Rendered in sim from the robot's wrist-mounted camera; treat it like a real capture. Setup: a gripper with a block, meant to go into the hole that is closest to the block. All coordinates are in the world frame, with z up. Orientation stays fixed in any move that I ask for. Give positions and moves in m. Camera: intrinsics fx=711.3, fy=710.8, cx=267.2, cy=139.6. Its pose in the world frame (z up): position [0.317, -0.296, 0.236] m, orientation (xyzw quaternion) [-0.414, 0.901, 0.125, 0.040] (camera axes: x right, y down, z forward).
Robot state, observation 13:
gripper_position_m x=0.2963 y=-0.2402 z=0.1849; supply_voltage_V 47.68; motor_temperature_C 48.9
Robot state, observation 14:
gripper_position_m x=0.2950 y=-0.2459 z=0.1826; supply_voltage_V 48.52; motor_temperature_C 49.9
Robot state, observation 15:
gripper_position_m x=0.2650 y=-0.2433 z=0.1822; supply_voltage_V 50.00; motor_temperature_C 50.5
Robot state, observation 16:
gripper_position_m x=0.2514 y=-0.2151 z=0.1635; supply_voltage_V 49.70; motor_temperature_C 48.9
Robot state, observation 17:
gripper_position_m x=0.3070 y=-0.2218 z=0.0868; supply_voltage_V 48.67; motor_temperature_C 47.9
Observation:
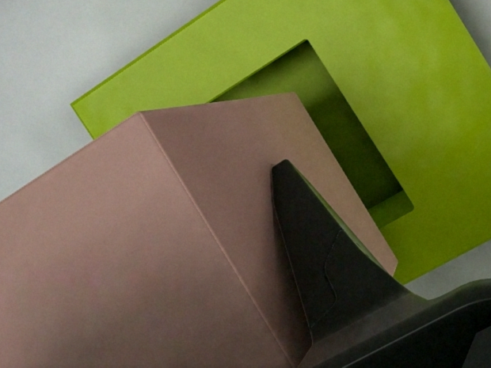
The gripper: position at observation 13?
x=0.2963 y=-0.2402 z=0.1849

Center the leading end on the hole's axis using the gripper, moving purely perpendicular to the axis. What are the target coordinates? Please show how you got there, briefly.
Now at x=0.3070 y=-0.2218 z=0.0868
Move by x=0.0086 y=-0.0115 z=0.0000
x: 0.3070 + 0.0086 = 0.3156
y: -0.2218 - 0.0115 = -0.2333
z: 0.0868 + 0.0000 = 0.0868
Answer: x=0.3156 y=-0.2333 z=0.0868

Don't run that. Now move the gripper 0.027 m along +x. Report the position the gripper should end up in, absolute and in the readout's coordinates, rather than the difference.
x=0.3340 y=-0.2218 z=0.0868
